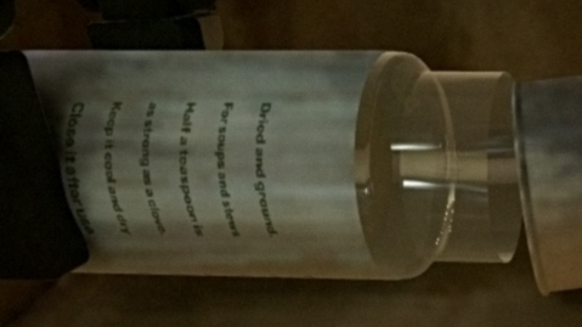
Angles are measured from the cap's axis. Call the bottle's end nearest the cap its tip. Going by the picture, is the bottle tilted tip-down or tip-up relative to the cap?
tip-down

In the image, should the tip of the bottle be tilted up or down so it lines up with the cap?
up

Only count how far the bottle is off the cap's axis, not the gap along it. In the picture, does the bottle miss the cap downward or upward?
It misses upward in the picture.

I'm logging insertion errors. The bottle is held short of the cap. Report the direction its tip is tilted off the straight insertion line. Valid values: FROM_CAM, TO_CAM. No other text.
TO_CAM
